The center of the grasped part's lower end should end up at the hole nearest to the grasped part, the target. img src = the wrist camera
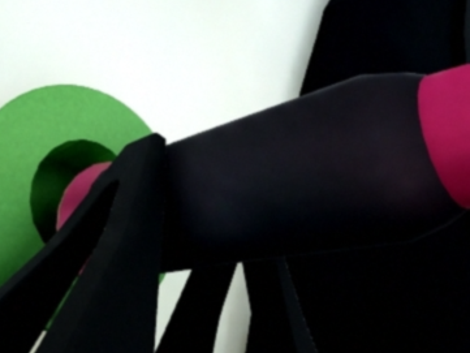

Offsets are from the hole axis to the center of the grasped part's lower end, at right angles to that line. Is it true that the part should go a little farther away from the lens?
No
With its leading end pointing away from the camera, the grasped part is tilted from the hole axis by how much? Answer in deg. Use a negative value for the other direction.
0
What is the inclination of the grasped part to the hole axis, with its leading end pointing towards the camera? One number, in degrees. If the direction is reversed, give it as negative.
0
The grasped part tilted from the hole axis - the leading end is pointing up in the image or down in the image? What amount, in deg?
0°
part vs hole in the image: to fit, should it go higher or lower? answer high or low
high
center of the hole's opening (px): (87, 199)
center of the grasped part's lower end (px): (108, 223)
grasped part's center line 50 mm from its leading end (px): (213, 204)
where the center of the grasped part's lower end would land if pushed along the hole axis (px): (103, 224)
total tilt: 0°
